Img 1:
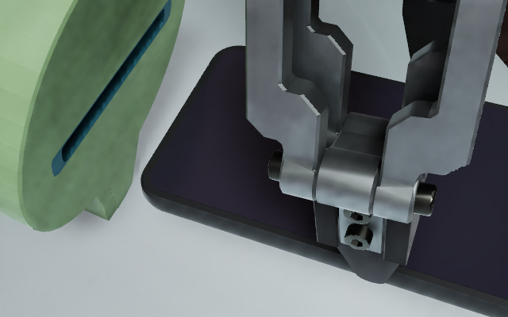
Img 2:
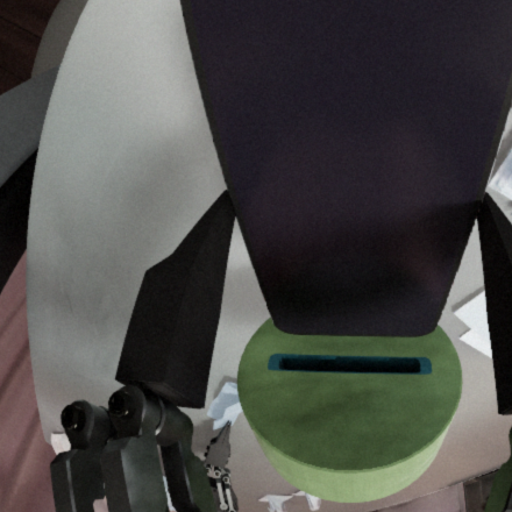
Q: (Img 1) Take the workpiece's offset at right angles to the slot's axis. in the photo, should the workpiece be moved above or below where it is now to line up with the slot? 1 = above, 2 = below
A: 1
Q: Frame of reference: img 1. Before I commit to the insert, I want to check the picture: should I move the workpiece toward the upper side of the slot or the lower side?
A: Move it toward the upper side in the picture.
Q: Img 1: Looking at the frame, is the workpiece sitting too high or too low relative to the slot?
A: Too low
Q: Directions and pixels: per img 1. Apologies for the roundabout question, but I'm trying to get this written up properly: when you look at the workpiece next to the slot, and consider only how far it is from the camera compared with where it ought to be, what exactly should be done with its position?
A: Move it farther from the camera
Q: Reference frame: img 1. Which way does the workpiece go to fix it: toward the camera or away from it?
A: Away from the camera, 2 mm.
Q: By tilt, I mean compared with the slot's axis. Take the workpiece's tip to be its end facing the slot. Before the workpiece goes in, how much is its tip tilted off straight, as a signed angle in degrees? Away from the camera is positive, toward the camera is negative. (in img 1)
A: +12°
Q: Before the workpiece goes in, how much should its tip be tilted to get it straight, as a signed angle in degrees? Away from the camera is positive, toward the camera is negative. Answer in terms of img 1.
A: -12°
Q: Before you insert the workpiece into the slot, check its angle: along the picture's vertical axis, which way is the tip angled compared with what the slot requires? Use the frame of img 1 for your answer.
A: Down
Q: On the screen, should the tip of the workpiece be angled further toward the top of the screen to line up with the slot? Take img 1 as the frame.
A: Yes
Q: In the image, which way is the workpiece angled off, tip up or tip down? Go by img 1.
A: Tip down
